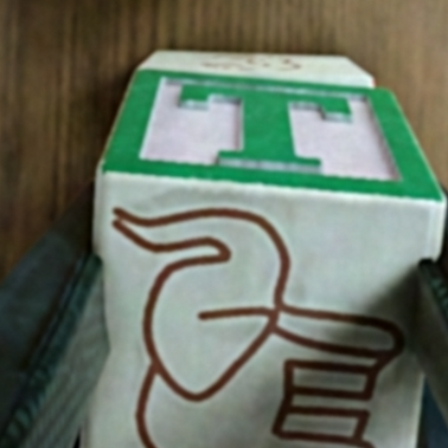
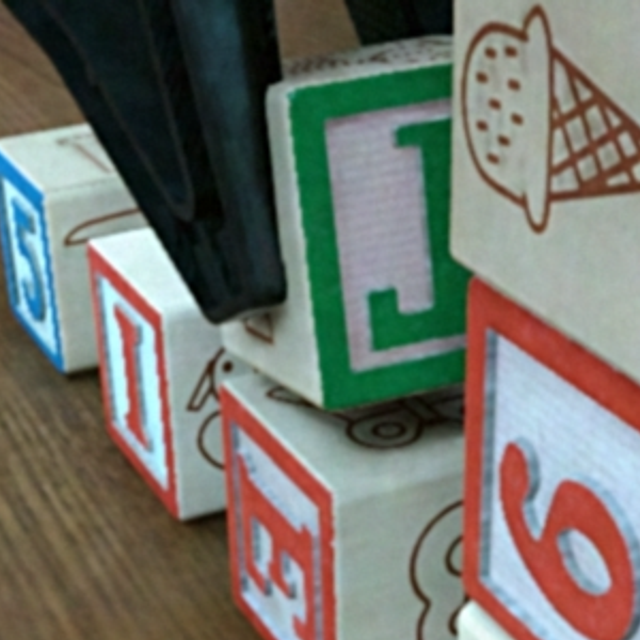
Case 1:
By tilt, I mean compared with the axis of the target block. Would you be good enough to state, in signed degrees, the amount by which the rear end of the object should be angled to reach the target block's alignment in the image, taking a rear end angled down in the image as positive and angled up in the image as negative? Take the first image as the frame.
-11°
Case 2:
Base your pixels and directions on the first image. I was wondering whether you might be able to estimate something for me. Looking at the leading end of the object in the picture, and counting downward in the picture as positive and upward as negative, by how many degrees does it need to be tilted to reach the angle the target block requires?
+11°
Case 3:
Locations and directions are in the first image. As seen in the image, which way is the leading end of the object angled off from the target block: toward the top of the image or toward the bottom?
top
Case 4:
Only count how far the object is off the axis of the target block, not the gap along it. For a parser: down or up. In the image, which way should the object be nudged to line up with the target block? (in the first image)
down
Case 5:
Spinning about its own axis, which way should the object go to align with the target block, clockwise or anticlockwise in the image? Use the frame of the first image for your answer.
It should go anticlockwise.
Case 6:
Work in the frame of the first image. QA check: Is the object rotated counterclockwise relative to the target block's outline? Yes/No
No
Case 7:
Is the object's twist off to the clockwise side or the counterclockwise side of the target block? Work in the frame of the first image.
clockwise
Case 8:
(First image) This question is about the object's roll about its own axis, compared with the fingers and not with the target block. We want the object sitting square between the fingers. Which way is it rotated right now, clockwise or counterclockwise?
Right now it's rotated clockwise, by 6°.
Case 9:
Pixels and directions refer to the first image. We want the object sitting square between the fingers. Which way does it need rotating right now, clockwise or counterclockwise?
It needs rotating counterclockwise, by 6°.
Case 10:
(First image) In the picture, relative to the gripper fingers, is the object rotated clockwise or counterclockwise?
It's rotated clockwise.
